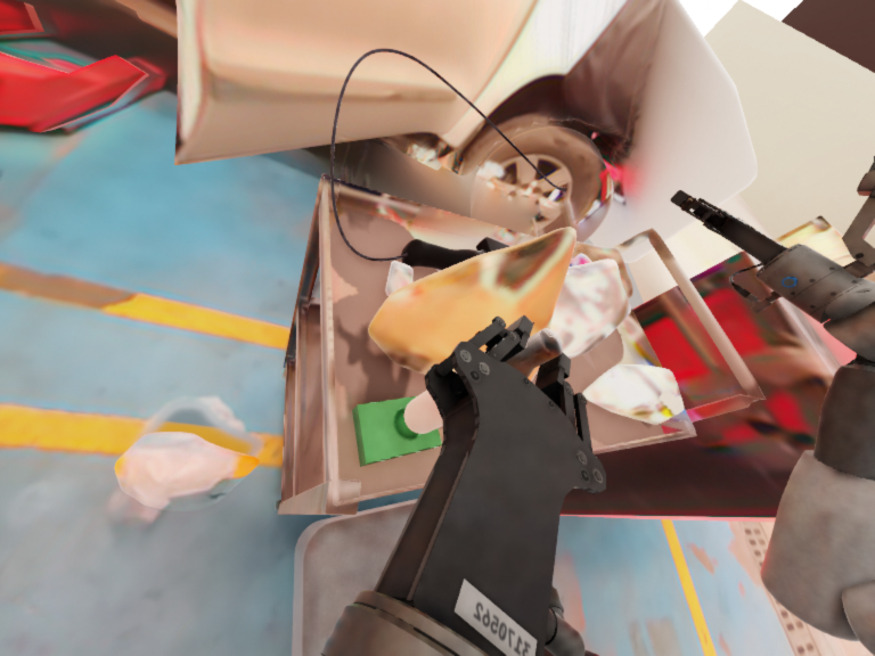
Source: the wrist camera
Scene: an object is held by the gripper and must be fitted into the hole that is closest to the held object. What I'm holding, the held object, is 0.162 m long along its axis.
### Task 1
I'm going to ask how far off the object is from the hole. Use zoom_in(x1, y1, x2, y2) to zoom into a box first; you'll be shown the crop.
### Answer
zoom_in(340, 380, 460, 500)
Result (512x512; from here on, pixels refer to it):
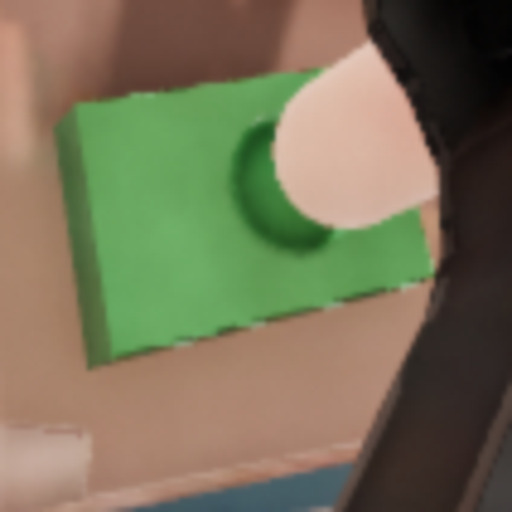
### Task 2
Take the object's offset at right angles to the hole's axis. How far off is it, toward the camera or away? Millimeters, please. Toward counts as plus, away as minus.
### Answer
+10.8 mm
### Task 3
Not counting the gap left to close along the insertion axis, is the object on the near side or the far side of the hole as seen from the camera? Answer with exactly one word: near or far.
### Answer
near
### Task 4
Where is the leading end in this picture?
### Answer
[339, 154]
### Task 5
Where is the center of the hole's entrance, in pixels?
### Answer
[298, 177]
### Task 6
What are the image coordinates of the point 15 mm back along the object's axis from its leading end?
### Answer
[372, 135]
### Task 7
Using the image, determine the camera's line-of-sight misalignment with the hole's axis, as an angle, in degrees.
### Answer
26°
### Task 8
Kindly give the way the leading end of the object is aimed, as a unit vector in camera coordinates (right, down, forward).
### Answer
[-0.52, 0.47, 0.71]
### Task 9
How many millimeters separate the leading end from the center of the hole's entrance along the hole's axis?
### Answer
Unclear at this size: roughly 16 to 52 mm. A closer look would settle it.
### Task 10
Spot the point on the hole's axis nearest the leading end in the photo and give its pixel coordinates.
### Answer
[374, 131]
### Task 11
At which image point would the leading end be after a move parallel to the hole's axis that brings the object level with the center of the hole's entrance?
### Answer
[264, 198]
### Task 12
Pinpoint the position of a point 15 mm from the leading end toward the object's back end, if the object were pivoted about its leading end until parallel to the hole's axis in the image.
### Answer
[367, 137]
